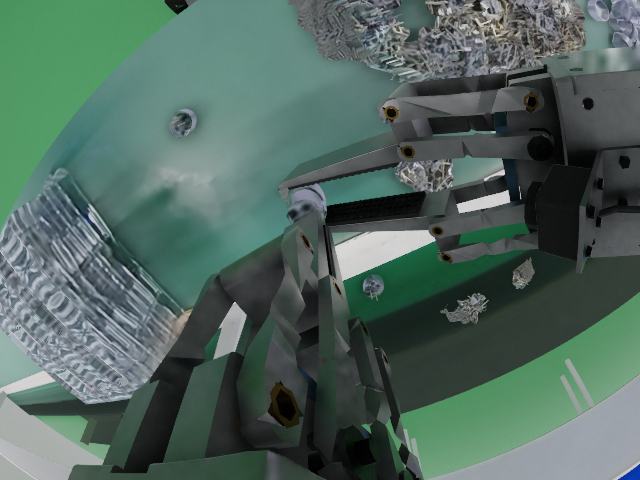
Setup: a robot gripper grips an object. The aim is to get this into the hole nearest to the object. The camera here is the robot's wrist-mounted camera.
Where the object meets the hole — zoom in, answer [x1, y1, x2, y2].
[270, 160, 370, 260]
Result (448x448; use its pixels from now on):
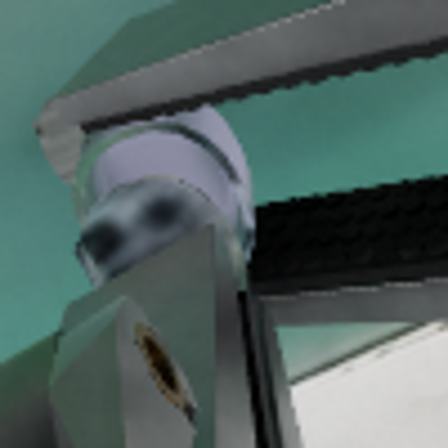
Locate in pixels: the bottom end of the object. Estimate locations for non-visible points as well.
(164, 261)
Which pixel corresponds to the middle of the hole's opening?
(165, 214)
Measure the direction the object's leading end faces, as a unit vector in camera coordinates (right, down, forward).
[-0.03, -0.42, 0.91]
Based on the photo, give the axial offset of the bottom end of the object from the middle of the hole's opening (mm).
7 mm
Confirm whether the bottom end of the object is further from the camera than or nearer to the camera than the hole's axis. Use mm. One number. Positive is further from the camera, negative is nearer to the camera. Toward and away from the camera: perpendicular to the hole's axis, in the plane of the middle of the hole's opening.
4
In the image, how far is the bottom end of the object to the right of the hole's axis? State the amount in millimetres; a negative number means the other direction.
0
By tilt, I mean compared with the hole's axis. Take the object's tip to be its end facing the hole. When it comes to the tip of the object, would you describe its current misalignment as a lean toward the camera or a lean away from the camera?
Away
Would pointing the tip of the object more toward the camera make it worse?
No
